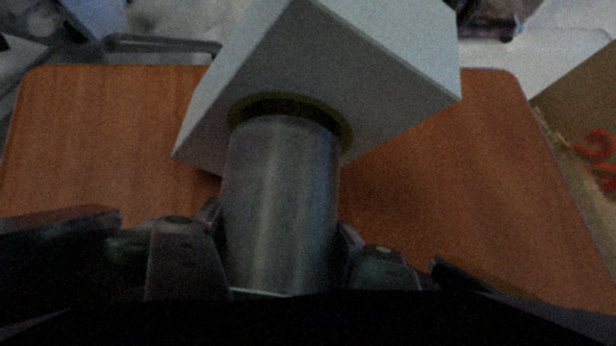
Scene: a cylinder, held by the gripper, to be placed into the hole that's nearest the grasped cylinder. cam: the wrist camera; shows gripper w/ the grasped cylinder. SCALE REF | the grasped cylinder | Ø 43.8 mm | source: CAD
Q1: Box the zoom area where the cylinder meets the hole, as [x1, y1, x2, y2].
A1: [110, 16, 440, 346]
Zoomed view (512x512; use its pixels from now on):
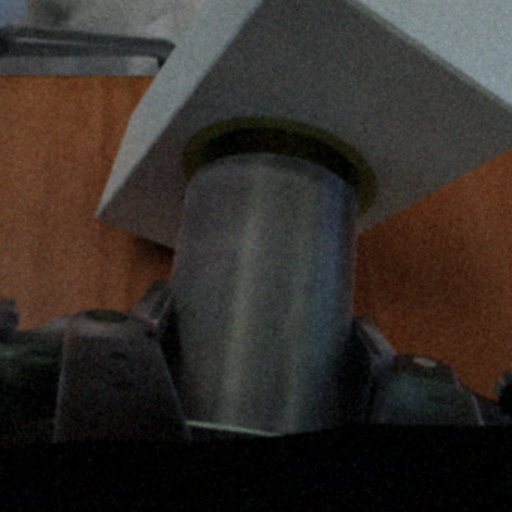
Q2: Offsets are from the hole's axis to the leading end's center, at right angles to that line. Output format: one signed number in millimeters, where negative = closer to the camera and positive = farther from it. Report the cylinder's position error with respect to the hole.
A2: -2.5
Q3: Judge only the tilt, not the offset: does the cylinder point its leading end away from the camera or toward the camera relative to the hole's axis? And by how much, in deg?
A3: 0 deg
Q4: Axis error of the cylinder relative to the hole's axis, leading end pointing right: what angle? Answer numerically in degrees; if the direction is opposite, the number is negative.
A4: -3
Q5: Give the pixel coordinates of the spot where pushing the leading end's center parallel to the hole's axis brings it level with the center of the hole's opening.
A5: (278, 176)
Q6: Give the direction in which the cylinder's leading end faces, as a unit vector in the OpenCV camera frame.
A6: [0.08, -0.88, 0.47]
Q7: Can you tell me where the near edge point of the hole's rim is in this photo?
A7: (289, 130)
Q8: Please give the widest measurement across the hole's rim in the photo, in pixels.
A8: 168 px
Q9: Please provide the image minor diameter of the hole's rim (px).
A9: 94 px
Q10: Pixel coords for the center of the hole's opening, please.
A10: (278, 182)
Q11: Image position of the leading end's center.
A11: (273, 204)
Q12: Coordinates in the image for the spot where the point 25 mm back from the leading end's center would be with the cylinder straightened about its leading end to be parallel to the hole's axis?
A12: (256, 292)
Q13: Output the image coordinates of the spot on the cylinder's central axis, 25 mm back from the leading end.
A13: (262, 293)
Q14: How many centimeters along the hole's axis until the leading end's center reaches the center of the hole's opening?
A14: 0.86 cm
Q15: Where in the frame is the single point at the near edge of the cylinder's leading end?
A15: (282, 154)
